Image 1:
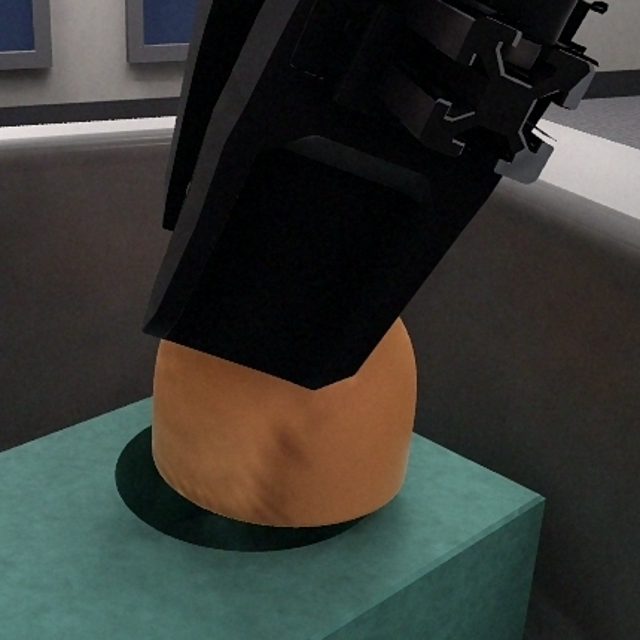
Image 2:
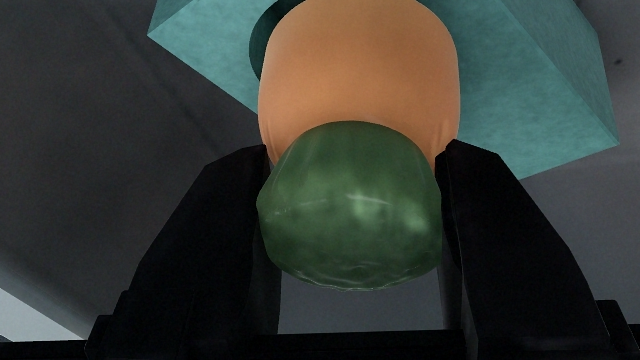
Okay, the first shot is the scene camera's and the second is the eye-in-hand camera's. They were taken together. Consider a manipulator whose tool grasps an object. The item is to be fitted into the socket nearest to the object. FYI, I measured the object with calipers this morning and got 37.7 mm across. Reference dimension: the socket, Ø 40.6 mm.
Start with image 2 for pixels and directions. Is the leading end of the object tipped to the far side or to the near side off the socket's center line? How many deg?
3 degrees to the far side
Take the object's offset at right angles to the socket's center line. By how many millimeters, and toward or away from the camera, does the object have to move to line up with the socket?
4.3 mm away from the camera.
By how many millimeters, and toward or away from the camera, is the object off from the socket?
4.3 mm toward the camera.
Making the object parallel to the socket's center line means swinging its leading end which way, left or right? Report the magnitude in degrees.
0 degrees
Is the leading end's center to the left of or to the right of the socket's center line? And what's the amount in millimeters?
2.9 mm right
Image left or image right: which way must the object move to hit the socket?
Image left
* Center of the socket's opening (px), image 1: [244, 470]
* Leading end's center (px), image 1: [274, 454]
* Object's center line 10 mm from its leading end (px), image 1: [280, 395]
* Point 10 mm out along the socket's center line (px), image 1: [246, 412]
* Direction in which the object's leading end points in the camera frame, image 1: [-0.03, 0.93, 0.37]
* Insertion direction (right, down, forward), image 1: [0.01, 0.93, 0.36]
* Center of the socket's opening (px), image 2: [347, 60]
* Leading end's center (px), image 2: [361, 63]
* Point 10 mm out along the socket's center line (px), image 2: [344, 97]
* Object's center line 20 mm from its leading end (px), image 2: [356, 142]
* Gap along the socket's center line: 4.7 mm
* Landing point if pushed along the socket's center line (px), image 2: [362, 46]
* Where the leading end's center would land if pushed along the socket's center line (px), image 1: [273, 481]
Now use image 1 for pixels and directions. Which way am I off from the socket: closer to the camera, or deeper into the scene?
Closer to the camera.
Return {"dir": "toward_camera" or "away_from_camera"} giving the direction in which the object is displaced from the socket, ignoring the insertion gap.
{"dir": "toward_camera"}
